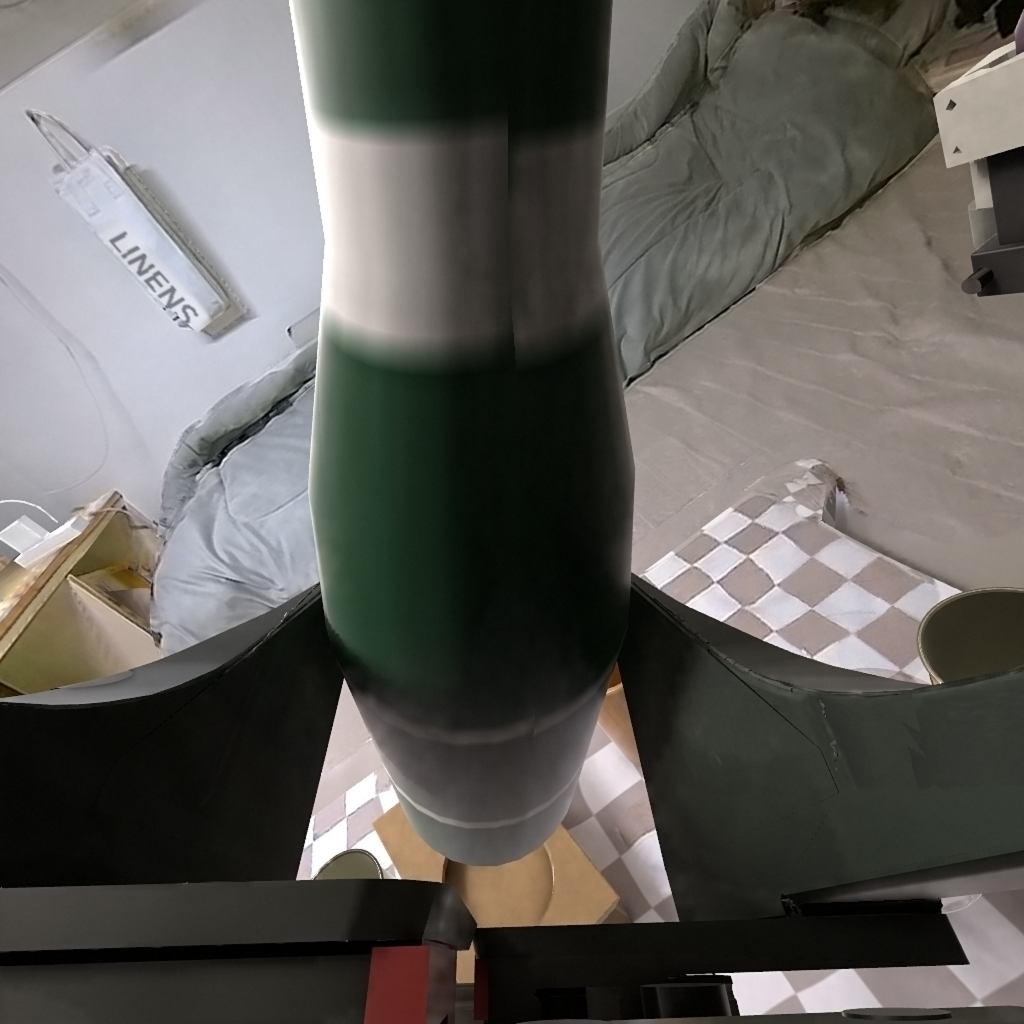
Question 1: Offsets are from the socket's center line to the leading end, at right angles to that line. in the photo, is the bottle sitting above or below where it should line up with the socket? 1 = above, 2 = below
2
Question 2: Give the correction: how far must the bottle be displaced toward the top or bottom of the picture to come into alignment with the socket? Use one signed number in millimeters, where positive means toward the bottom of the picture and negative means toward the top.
-4.3 mm
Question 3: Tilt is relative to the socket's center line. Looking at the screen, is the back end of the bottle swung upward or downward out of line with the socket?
downward
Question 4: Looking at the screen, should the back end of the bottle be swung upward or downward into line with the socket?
upward
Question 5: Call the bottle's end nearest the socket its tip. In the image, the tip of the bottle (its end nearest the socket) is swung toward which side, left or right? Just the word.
left
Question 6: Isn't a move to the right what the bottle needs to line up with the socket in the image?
No
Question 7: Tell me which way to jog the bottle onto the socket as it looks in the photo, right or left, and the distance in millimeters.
Left, 1.3 millimeters
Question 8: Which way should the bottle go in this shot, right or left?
It should go left.
